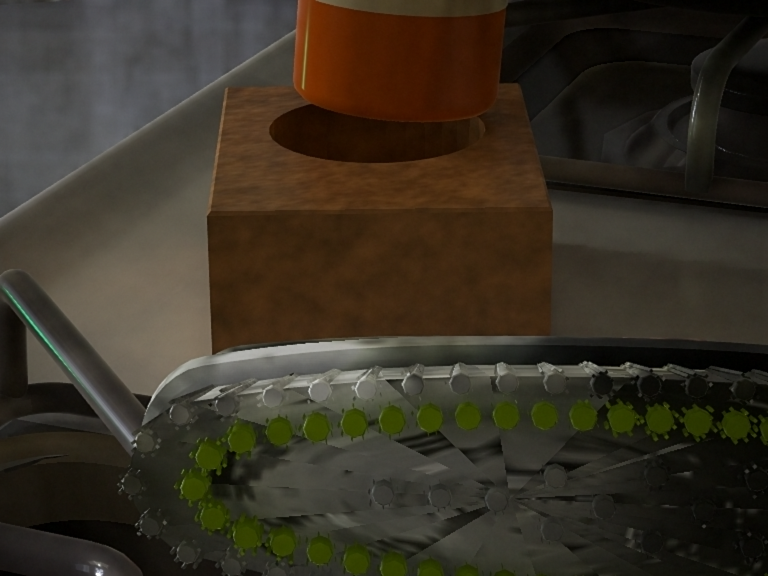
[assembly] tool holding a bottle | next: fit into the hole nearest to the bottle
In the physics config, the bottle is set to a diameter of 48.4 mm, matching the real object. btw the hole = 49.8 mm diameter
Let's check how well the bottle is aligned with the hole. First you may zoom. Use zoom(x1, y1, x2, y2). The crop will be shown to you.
zoom(90, 0, 540, 450)
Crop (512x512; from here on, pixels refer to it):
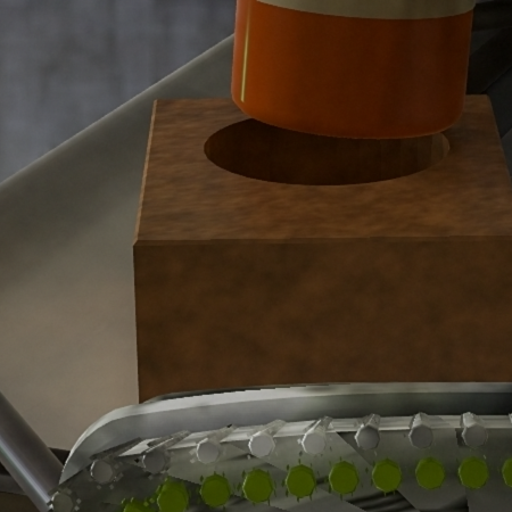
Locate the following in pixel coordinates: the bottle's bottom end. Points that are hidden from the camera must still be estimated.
(346, 115)
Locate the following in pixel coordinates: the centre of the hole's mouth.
(326, 146)
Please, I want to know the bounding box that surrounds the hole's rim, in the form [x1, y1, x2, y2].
[203, 109, 448, 185]
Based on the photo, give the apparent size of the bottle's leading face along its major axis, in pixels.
222 px
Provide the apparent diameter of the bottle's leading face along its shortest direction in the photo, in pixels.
50 px
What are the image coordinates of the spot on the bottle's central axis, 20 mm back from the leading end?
(353, 19)
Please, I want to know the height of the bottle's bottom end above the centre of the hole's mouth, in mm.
4.0 mm
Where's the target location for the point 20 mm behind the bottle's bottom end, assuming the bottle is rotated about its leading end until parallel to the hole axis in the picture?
(345, 20)
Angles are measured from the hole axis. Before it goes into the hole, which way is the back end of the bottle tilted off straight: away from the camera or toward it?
The back end is tilted 4.3° away from the camera.
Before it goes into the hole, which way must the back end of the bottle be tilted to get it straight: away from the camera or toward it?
The back end must be tilted 4.3° toward the camera.
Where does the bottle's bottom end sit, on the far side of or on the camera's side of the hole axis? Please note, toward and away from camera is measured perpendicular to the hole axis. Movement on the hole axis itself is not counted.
far side
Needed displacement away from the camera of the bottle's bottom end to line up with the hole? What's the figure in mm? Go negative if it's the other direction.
-8.2
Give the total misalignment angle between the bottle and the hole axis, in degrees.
6.3 degrees
